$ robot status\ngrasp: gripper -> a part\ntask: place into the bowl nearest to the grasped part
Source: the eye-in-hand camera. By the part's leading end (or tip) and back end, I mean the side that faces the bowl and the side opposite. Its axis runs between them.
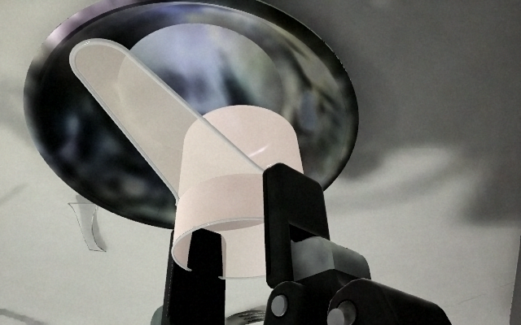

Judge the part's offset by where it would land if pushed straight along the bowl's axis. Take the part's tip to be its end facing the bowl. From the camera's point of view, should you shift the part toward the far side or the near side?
The far side
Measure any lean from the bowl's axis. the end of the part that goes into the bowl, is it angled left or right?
left
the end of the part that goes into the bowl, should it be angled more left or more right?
right
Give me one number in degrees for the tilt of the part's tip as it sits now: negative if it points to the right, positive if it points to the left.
+2°
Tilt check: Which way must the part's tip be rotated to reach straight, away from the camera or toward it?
The tip must be rotated 7° away from the camera.
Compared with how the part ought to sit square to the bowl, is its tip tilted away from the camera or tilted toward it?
Toward it
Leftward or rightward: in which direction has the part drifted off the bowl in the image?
Rightward
